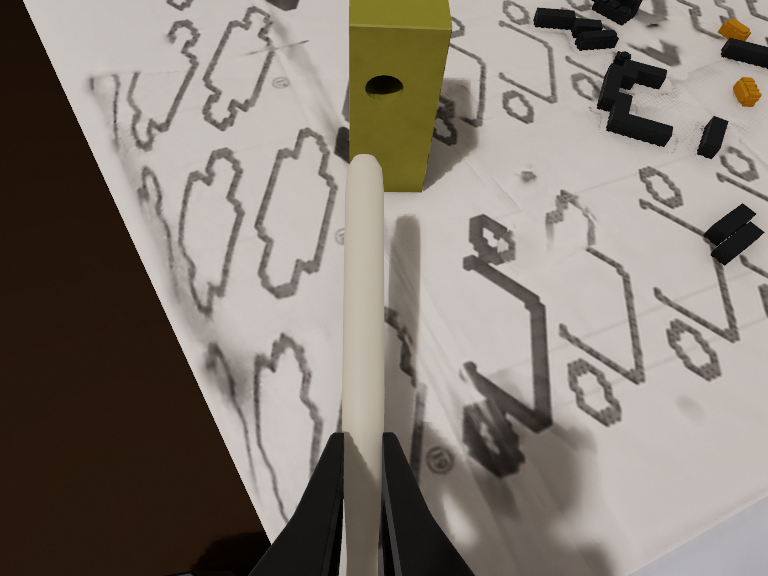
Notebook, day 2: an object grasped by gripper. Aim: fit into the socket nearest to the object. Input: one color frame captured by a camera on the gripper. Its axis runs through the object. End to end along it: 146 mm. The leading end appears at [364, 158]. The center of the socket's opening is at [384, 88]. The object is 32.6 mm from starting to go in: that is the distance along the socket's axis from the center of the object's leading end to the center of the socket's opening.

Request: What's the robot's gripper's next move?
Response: Swing the object's back end 13° nearer to the camera, pivoting on its leading end. Move the object 7.2 mm to the right and 0.7 mm nearer to the camera. Then guide it straight in.
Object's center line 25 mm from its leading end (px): [364, 229]
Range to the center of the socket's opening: 19.1 cm
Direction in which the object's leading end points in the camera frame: [-0.01, -0.96, 0.28]
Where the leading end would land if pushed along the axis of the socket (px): [364, 90]
